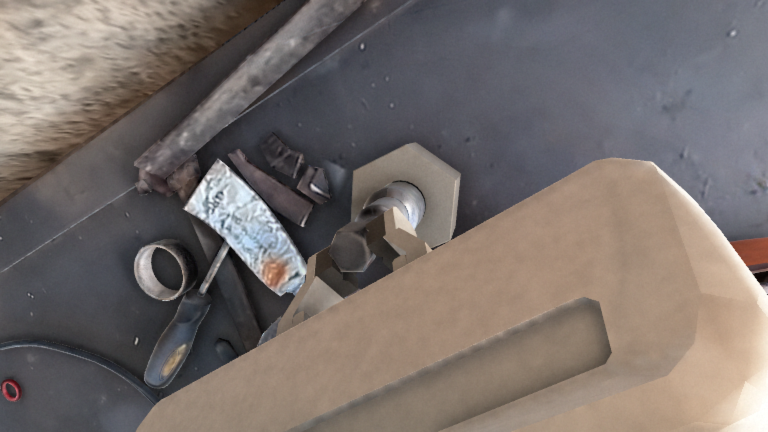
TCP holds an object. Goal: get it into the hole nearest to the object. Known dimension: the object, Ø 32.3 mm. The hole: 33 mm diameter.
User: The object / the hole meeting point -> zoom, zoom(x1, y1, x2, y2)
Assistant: zoom(340, 150, 460, 270)
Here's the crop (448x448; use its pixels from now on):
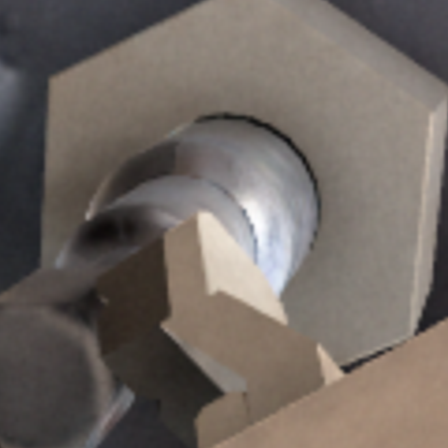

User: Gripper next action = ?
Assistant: It's lined up and straight, so push it straight in.
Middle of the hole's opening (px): (227, 206)
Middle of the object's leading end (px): (226, 210)
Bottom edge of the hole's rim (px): (227, 297)
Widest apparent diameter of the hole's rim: 187 px
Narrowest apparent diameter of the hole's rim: 180 px
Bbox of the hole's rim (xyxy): [137, 113, 320, 297]
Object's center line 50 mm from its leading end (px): (161, 268)
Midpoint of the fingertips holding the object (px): (78, 334)
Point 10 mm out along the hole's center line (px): (216, 216)
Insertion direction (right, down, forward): [0.24, -0.20, 0.95]
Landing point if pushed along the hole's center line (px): (229, 207)
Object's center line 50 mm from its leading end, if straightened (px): (156, 271)
